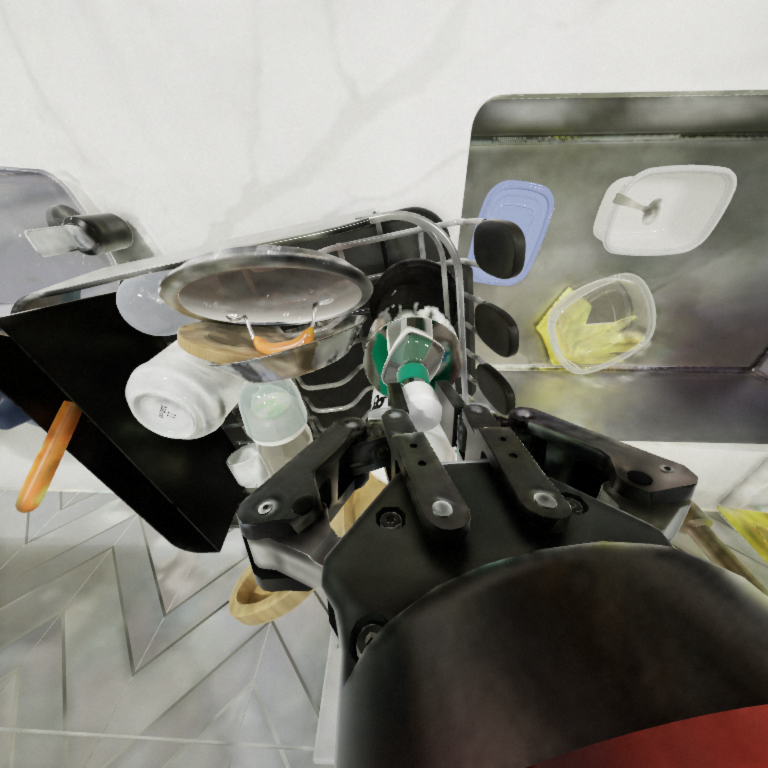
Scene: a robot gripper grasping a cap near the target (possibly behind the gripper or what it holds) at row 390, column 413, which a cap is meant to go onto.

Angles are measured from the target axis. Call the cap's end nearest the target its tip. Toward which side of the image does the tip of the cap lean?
Left
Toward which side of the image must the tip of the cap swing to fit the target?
Right
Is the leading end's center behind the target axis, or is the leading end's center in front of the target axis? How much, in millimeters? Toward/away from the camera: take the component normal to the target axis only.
1 mm behind
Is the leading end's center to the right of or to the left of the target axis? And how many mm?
1 mm right
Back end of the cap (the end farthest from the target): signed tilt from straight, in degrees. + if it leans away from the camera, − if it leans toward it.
-5°
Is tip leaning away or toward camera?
away
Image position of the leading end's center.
(415, 398)
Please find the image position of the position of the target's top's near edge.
(412, 376)
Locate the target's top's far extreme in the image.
(414, 403)
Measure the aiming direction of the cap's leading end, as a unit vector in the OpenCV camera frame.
[-0.10, -0.47, 0.88]
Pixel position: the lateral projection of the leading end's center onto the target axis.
(414, 396)
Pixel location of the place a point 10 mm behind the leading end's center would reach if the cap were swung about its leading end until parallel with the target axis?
(416, 409)
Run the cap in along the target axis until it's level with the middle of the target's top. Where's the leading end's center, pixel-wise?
(415, 392)
